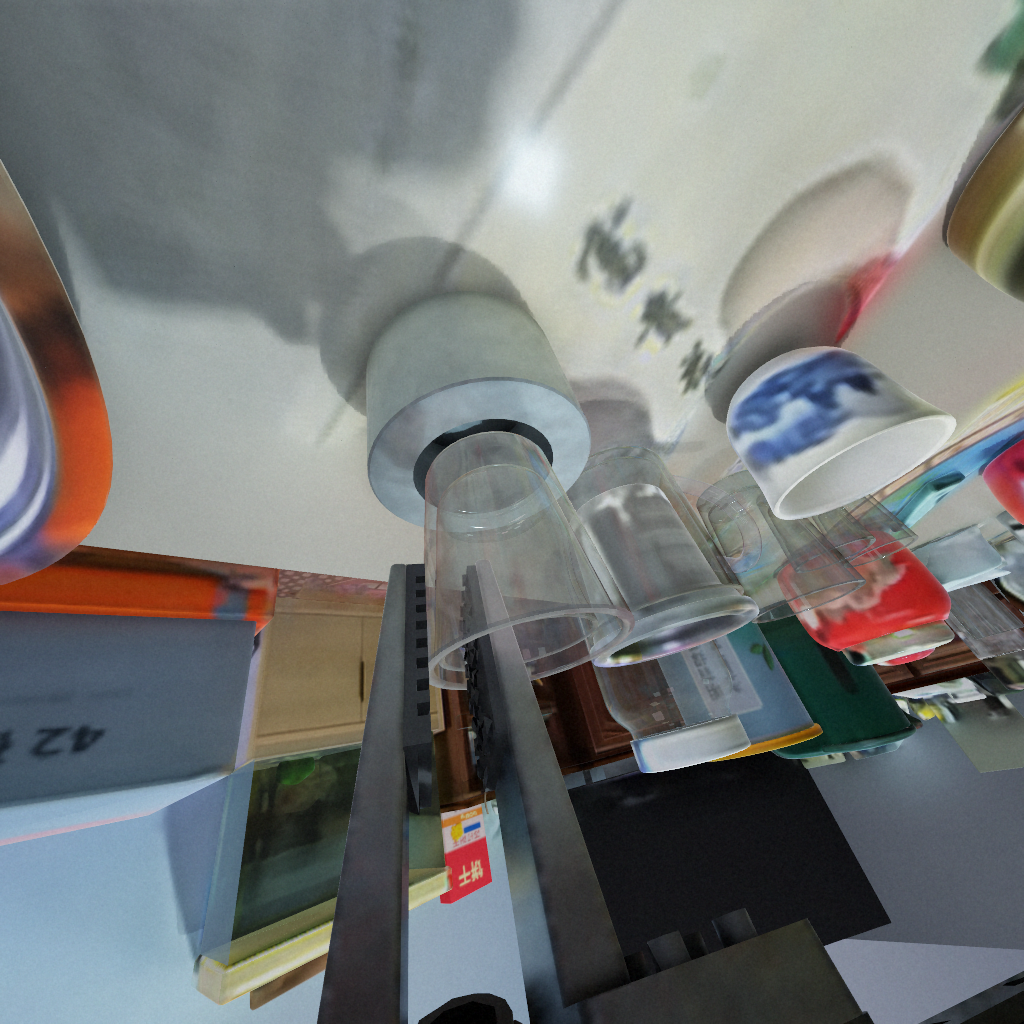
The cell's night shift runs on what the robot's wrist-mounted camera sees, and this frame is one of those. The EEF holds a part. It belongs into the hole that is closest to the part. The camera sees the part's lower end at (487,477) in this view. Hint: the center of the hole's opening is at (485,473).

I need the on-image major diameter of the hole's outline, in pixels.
142 px
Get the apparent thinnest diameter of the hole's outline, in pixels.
92 px
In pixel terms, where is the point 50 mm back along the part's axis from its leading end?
(525,631)
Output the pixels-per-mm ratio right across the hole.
3.1
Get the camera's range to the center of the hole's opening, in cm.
12.1 cm
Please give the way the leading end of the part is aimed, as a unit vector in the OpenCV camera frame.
[-0.22, -0.78, 0.59]
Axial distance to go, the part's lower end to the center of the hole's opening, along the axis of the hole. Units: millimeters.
3.1 mm
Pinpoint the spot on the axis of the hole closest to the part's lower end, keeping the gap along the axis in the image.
(487,480)
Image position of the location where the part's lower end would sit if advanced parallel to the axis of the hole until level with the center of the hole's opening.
(485,469)
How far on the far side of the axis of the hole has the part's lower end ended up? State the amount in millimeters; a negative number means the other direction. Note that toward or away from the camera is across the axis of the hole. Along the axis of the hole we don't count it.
-1.8
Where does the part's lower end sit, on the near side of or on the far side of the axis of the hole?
near side
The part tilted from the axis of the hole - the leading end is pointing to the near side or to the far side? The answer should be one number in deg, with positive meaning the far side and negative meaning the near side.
3
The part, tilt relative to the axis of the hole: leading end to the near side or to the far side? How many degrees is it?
far side, 3°
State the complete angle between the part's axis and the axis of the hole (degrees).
3°
